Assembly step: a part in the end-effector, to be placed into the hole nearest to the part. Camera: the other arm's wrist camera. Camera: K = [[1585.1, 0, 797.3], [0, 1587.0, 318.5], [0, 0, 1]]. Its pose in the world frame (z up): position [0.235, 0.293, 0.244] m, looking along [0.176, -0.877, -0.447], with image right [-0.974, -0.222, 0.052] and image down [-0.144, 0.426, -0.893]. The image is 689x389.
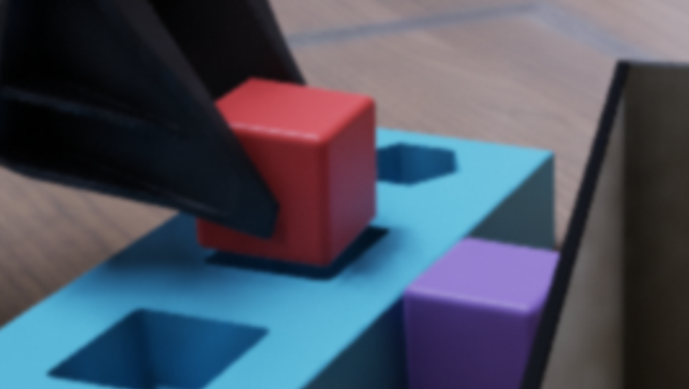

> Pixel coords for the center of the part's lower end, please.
[290, 233]
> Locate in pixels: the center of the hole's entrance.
[299, 245]
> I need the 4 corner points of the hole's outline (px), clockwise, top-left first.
[199, 262], [271, 211], [393, 228], [329, 282]
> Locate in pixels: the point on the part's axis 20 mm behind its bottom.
[287, 173]
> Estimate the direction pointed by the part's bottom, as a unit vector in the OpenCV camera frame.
[-0.11, 0.89, 0.45]
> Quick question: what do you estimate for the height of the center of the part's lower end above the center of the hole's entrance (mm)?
3.8
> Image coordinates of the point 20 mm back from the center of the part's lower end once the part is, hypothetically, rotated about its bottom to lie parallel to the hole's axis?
[284, 172]
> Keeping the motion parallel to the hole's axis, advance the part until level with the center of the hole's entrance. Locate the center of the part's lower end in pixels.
[291, 244]
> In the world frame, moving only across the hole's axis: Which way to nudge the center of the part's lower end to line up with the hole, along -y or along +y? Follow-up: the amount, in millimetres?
0.4 mm -y
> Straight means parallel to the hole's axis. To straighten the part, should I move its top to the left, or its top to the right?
Top to the left
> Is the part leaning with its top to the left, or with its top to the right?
Top to the right
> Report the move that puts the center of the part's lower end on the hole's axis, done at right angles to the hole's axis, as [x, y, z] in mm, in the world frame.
[-2.5, -0.4, 0.0]
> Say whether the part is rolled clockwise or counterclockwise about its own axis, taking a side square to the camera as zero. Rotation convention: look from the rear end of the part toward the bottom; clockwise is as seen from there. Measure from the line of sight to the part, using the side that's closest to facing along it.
Clockwise
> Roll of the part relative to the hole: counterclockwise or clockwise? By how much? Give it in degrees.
5 degrees counterclockwise
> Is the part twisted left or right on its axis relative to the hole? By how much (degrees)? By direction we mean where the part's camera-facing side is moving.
5 degrees right
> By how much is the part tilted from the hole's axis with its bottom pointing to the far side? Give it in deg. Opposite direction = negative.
1
